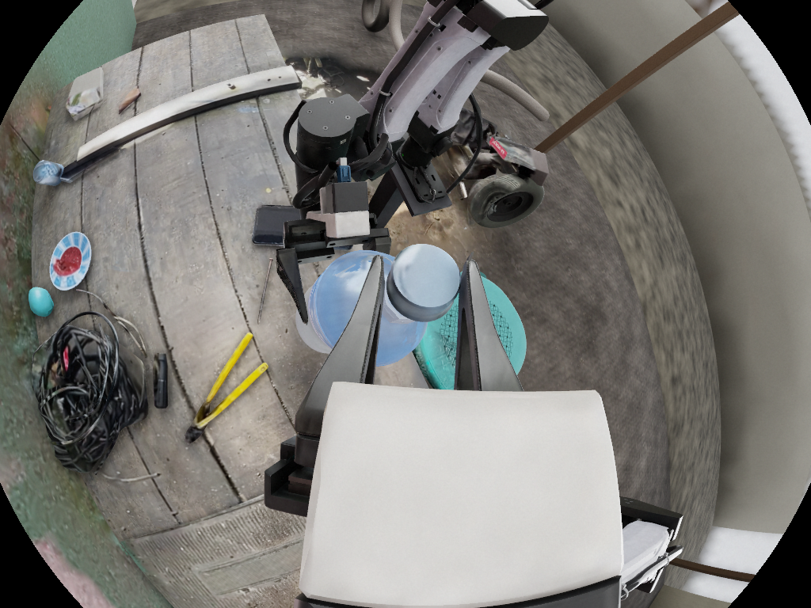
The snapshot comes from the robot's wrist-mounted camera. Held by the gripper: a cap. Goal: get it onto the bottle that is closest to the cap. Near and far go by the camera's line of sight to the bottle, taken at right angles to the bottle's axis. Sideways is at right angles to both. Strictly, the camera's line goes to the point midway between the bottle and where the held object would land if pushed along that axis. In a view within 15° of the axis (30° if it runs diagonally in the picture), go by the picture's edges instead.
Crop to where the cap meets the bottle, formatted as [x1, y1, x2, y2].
[330, 210, 460, 340]
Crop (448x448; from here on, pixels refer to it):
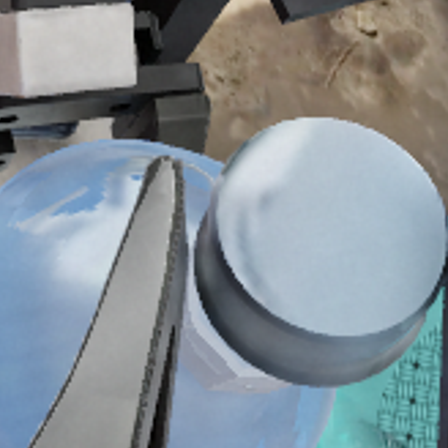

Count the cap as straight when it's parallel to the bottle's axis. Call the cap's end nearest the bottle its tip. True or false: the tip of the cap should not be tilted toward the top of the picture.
False

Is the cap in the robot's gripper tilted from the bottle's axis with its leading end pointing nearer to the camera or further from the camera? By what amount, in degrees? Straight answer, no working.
Further, 9°

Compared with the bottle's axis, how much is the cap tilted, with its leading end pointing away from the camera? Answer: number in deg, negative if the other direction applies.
9

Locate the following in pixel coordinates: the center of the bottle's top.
(275, 292)

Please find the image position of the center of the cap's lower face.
(312, 271)

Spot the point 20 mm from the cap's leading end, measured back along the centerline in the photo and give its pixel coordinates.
(343, 222)

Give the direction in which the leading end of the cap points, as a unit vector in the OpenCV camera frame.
[-0.14, 0.26, 0.96]

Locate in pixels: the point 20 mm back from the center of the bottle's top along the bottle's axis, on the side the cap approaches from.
(329, 260)

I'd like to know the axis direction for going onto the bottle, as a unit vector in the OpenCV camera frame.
[-0.35, 0.18, 0.92]

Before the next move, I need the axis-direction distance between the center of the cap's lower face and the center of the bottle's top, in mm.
13.5 mm

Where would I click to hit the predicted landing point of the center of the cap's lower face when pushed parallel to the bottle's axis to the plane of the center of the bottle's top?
(277, 292)

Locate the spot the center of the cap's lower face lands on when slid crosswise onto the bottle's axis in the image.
(310, 272)
